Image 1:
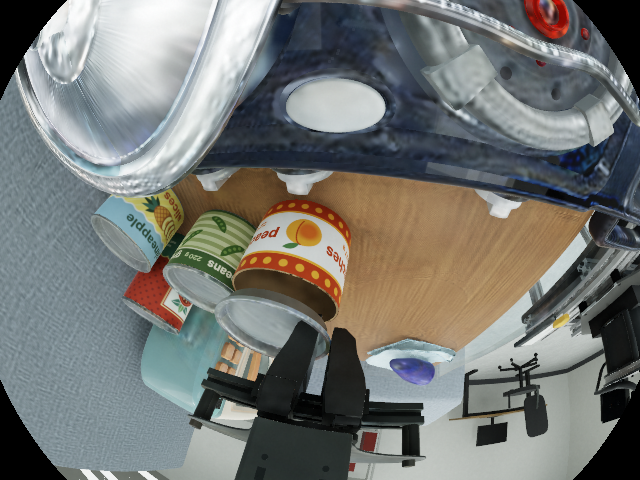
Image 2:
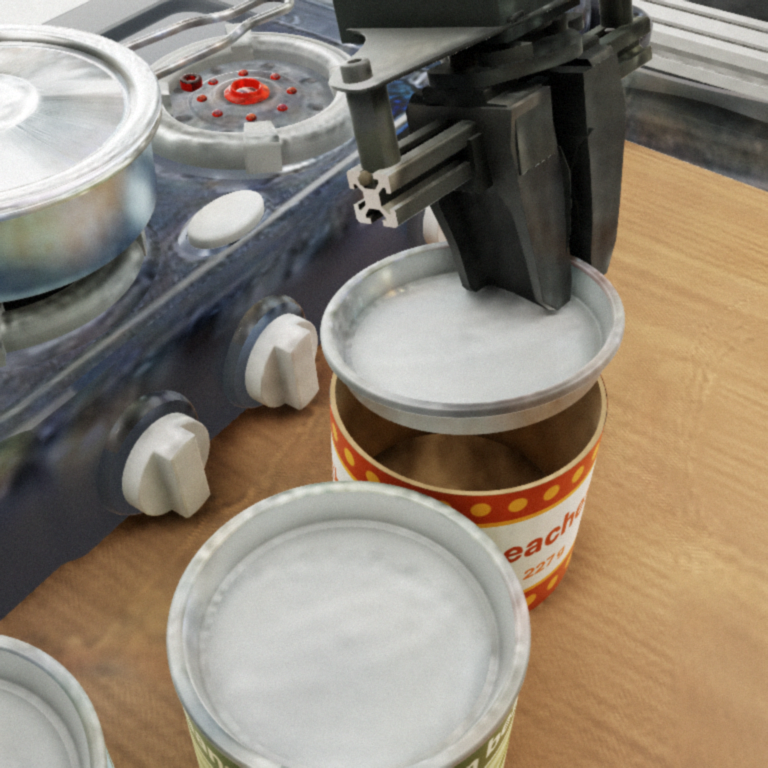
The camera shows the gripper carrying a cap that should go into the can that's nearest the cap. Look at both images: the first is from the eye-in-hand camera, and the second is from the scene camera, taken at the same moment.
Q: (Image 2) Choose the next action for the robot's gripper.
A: Tilt the cap's back end 7 degrees to the right and 6 degrees toward the viewer, pivoting on its leading end. Shift the cap 1.1 mm away from the viewer. Then push it straight in.

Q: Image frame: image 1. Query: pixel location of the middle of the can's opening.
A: (283, 300)

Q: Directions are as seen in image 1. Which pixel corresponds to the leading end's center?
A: (274, 322)

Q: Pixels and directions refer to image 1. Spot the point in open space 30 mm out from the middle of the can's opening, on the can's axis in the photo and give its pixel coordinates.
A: (268, 347)

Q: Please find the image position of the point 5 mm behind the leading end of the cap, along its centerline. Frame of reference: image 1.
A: (272, 330)

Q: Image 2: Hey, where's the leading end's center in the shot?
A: (471, 348)

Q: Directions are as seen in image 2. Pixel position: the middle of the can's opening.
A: (467, 390)

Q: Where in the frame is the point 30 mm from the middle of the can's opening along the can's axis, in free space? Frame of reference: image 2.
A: (476, 292)

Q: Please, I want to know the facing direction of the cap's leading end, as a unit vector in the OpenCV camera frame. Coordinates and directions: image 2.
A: [0.10, 0.78, 0.61]

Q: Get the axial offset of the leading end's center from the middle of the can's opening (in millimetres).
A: 14.5

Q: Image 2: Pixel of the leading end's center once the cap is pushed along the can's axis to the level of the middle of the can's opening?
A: (467, 393)

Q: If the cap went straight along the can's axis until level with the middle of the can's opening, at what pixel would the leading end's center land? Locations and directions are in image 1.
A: (282, 300)
